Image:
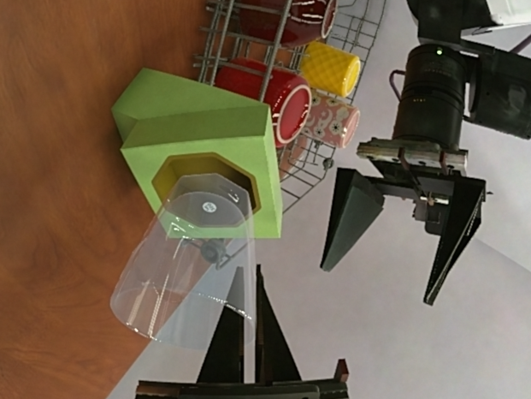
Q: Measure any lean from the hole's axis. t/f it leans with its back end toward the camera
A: true
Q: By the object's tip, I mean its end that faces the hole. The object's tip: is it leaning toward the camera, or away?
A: away
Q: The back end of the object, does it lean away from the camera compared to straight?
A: No
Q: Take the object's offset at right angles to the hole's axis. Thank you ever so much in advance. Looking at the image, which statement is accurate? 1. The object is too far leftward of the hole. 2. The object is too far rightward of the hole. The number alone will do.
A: 2
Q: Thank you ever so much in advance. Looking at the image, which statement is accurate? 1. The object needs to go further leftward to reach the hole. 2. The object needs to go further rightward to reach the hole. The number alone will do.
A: 1
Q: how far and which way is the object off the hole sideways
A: 5 mm right
